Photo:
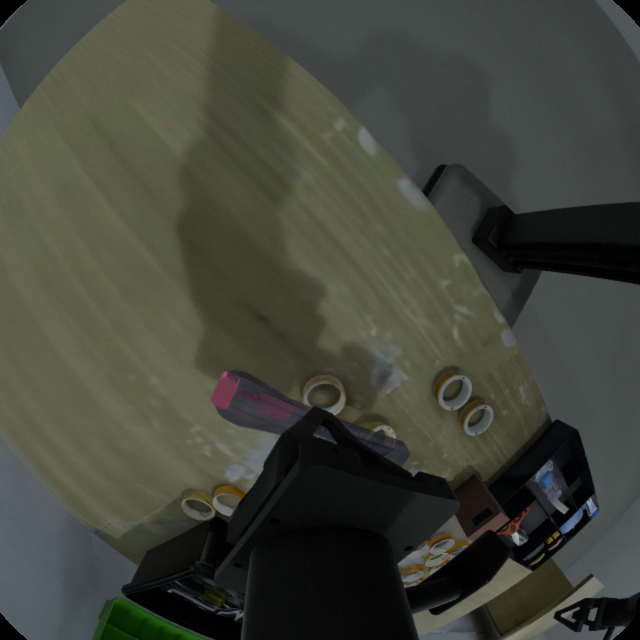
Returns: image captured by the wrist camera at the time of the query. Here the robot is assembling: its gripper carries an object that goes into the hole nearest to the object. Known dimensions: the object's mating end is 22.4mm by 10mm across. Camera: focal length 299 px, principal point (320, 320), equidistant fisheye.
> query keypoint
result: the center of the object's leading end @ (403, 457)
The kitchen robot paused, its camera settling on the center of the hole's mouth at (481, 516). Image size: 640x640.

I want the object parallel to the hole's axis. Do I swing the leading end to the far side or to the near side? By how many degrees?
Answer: 2° to the far side
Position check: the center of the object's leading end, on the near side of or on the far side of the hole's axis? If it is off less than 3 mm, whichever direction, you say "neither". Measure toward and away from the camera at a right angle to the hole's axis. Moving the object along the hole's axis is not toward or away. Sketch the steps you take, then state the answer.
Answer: Leading end at (403, 457), hole at (481, 516)
Gap along the axis ≈ 148.4 mm
Pushed straight in, it lands at (482, 516)
Its miss has a component of 0.2 px to the near side
Scale that way ≈ 0.74 px/mm
Offset = 0.2 / 0.74 = 0.3 mm
Answer: neither
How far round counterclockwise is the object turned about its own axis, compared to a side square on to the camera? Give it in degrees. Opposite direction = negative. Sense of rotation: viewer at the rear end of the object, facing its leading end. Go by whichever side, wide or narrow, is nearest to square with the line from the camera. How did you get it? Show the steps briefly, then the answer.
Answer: Across its leading end, its midline runs from (398, 464) to (409, 450)
Square to the camera, that would run from (400, 466) to (406, 448)
So it's rolled about 30° clockwise
Answer: -30
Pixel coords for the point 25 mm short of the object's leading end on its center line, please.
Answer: (377, 449)
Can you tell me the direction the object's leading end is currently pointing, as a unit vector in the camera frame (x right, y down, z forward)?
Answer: [0.88, 0.43, 0.20]
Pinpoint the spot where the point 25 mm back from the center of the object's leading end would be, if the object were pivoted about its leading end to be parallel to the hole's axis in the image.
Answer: (383, 441)
